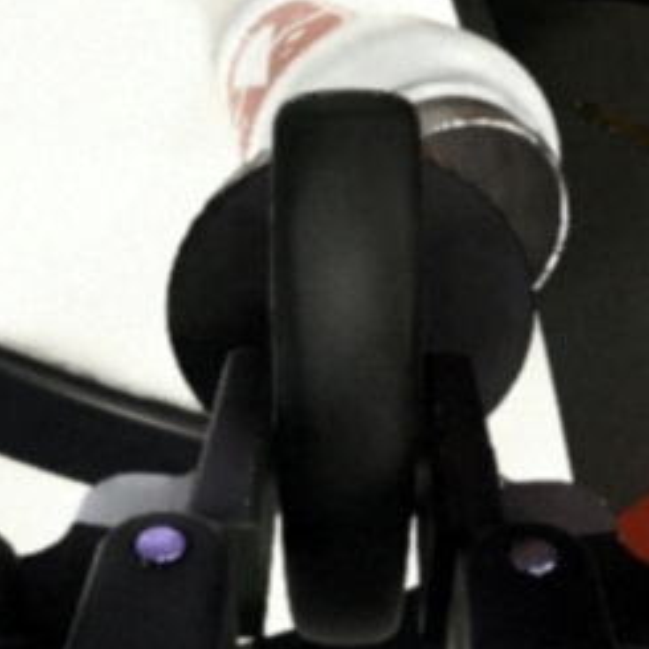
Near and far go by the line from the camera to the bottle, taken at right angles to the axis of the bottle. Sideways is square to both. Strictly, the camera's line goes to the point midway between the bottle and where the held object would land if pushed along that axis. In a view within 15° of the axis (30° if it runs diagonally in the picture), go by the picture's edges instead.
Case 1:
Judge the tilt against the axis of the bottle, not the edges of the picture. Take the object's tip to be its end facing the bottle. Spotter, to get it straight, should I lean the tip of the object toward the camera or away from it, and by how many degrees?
Toward the camera, 11.9°

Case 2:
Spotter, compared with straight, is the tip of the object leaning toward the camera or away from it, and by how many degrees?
Away from the camera, 11.9°

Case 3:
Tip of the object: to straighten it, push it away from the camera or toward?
Toward

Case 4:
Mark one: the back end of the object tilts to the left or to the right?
left

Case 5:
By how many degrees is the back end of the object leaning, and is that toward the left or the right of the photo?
8.7°, toward the left.

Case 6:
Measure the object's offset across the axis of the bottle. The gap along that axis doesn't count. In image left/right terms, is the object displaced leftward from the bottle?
Yes
